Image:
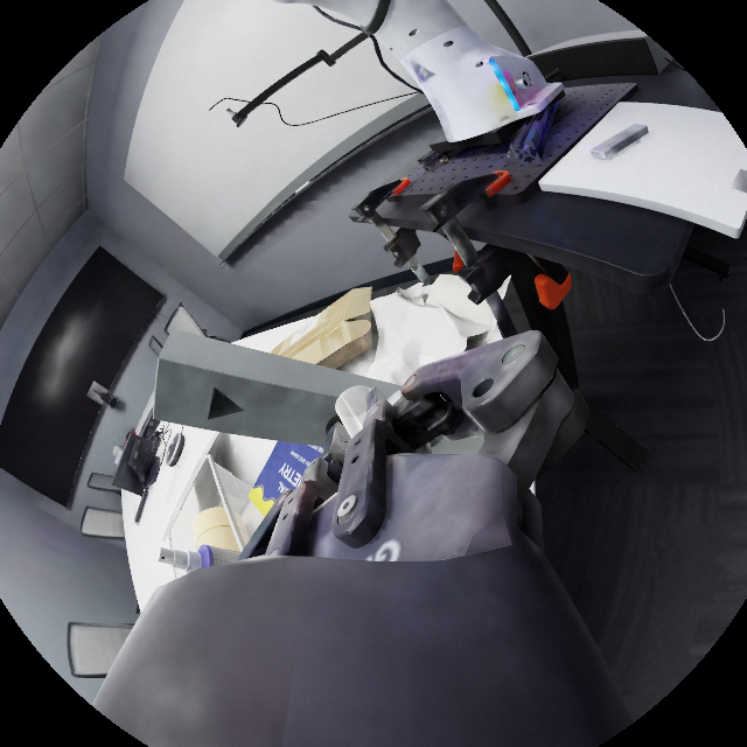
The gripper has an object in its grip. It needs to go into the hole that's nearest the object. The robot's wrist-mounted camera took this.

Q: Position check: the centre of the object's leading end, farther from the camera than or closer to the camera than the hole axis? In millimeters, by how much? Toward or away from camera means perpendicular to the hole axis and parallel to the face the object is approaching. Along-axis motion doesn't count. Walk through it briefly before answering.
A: Leading end at [355, 402], hole at [345, 426]
Gap along the axis ≈ 4.1 mm
Pushed straight in, it lands at [353, 398]
Its miss has a component of 21.9 px closer to the camera
Scale that way ≈ 1.21 px/mm
Offset = 21.9 / 1.21 = 18.1 mm
Answer: closer, 18.1 mm
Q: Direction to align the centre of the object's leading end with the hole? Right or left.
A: left
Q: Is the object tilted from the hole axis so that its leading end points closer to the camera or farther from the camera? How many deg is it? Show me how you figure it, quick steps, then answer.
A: Leading end at [355, 402]
10 mm back along its center line: [361, 413]
If it were straight, that would be at [361, 413]
The difference has a component of 0.8 px farther from the camera
At about 1.31 px/mm, that's 0.8 / 1.31 = 0.6 mm
Its tail end leans asin(0.6 / 10) = 3° that way, so its leading end points closer to the camera
Answer: closer, 3°
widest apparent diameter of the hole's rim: 40 px
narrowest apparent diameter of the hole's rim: 29 px
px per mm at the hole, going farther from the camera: 1.1
